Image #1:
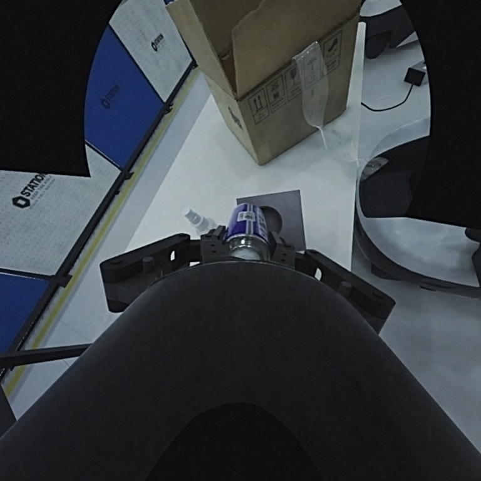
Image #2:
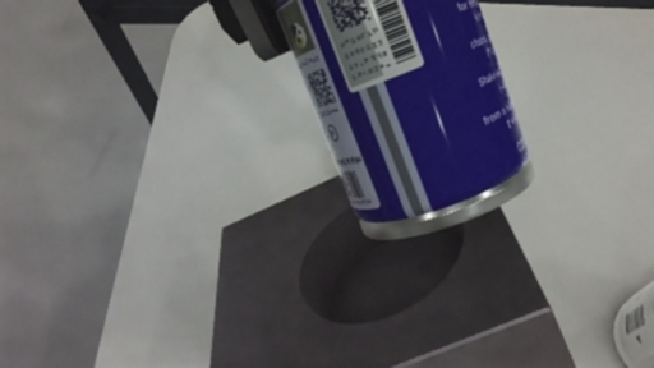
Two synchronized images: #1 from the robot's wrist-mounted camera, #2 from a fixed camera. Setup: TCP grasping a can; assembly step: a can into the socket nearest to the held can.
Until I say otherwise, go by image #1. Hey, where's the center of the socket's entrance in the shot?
(264, 223)
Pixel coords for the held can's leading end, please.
(247, 219)
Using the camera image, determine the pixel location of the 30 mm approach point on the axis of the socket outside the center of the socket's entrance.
(267, 222)
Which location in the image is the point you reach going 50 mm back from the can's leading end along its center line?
(246, 236)
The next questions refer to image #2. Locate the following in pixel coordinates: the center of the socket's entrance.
(378, 250)
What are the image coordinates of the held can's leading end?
(447, 202)
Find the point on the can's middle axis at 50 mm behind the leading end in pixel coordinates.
(376, 10)
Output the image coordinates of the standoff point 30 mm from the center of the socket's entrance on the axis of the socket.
(330, 171)
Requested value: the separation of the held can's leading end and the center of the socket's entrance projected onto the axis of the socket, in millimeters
13.0 mm
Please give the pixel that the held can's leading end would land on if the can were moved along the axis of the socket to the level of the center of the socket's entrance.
(464, 237)
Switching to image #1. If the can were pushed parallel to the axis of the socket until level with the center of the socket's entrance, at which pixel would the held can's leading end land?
(247, 219)
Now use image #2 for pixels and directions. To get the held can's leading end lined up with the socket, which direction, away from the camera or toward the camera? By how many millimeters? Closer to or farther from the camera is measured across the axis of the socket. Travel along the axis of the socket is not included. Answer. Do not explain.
Away, 11.7 mm
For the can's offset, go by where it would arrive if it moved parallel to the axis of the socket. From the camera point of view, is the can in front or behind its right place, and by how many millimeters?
In front, 11.7 mm
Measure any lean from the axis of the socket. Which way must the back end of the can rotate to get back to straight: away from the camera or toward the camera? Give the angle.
Toward the camera, 24°
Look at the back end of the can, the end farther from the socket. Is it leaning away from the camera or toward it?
Away
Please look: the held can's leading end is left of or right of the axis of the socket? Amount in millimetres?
Right, 21.9 mm
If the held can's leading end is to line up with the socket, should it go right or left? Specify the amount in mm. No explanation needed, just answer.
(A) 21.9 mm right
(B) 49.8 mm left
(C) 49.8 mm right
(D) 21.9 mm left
D
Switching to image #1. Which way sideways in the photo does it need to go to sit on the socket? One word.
right
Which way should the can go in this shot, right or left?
It should go right.
